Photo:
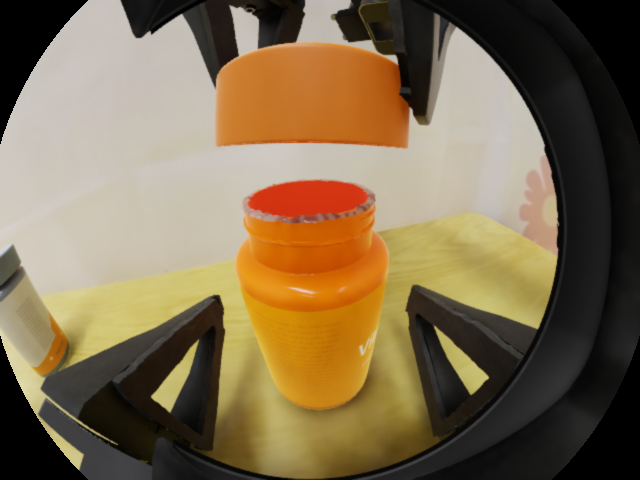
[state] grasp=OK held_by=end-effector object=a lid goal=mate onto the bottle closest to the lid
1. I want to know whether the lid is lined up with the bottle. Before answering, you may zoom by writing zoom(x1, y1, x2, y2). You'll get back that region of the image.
zoom(170, 70, 460, 360)
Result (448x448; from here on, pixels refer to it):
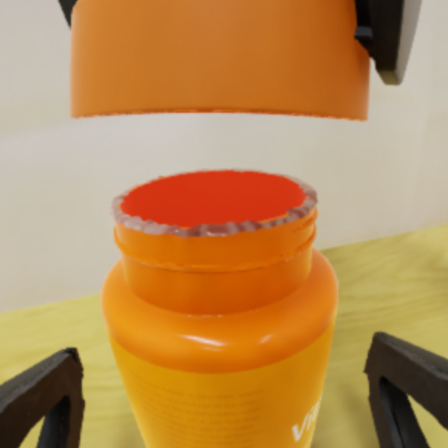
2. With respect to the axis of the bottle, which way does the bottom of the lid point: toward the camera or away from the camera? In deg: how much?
Toward, 4°
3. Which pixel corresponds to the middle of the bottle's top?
[214, 190]
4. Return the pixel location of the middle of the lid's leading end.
[219, 112]
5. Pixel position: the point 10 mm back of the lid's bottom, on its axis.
[220, 56]
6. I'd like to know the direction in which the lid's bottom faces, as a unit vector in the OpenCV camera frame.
[-0.02, 0.91, 0.41]
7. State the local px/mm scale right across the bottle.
5.2
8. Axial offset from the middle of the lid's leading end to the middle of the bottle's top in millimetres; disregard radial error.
15.3 mm
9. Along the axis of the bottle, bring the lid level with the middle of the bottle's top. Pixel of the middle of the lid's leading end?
[222, 194]
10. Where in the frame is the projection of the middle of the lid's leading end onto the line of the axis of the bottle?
[210, 111]
